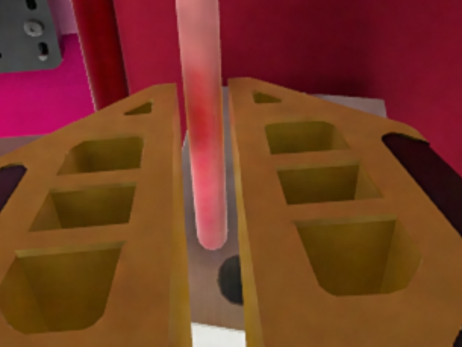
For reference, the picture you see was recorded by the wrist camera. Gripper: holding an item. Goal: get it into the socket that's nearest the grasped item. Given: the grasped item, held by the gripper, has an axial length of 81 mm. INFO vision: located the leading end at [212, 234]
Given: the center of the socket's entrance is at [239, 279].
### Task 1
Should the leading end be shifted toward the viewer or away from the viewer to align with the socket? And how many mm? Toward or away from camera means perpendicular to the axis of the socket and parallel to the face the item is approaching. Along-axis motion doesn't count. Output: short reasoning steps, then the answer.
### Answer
Leading end at [212, 234], socket at [239, 279]
Gap along the axis ≈ 4.1 mm
Pushed straight in, it lands at [213, 245]
Its miss has a component of 35.7 px away from the viewer
Scale that way ≈ 4.44 px/mm
Offset = 35.7 / 4.44 = 8.0 mm
Answer: Toward, 8.0 mm
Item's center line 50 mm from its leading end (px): [201, 68]
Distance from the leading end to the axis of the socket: 9.7 mm
